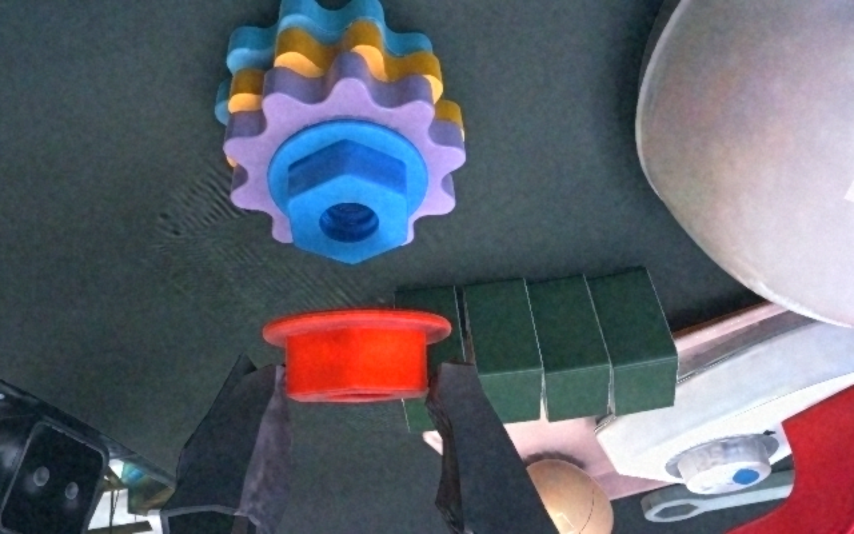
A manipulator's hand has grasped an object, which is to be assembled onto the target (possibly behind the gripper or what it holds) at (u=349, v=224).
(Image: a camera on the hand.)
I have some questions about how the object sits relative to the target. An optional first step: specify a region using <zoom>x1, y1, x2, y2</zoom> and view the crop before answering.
<zoom>180, 100, 560, 480</zoom>
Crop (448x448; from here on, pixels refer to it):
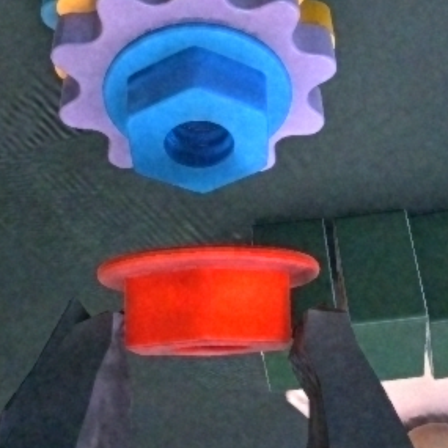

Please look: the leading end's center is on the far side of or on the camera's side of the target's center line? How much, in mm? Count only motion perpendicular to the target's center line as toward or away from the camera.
Far side, 1.9 mm

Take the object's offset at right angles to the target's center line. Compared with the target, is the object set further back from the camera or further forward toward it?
Further back

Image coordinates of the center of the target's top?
(199, 146)

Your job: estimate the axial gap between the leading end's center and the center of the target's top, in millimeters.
23.9 mm

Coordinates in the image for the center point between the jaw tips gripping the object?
(209, 299)

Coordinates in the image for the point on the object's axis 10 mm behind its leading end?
(210, 329)

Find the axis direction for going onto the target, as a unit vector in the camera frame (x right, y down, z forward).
[-0.08, -0.78, 0.62]

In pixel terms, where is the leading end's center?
(209, 265)

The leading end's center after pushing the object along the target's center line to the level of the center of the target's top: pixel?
(207, 153)

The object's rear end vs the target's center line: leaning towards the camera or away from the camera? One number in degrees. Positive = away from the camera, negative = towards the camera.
24
